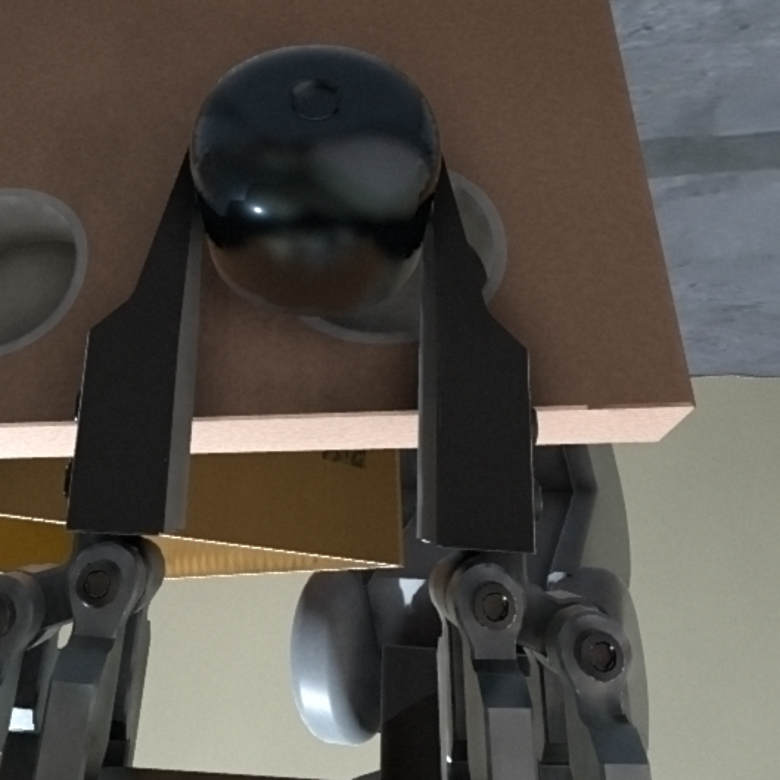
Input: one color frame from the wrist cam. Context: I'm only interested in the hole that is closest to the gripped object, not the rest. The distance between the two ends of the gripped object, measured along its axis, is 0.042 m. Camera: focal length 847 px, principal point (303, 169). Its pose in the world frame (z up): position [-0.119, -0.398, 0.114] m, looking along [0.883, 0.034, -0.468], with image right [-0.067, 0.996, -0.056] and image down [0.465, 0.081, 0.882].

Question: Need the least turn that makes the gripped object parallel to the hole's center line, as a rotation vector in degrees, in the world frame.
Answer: [0, 1, 8]
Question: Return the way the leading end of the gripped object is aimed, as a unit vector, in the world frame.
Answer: [1.00, 0.08, 0.02]
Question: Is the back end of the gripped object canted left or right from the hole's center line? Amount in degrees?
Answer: Right, 8 deg
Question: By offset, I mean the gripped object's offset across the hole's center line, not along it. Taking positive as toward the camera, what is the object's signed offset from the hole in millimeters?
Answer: -3 mm
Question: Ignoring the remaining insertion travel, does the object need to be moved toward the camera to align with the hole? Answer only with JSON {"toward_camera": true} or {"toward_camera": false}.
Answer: {"toward_camera": true}
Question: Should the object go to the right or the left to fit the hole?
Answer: It should go to the right.
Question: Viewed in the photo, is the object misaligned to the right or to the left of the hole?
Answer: Left
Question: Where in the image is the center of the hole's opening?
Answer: (386, 247)
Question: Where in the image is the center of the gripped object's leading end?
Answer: (315, 232)
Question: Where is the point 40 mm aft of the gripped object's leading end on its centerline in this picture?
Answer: (315, 106)
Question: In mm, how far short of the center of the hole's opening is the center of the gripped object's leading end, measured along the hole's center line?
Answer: 8 mm
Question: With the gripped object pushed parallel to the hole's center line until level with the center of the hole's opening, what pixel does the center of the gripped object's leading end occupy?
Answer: (321, 249)
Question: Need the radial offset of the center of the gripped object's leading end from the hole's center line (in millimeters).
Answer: 12 mm
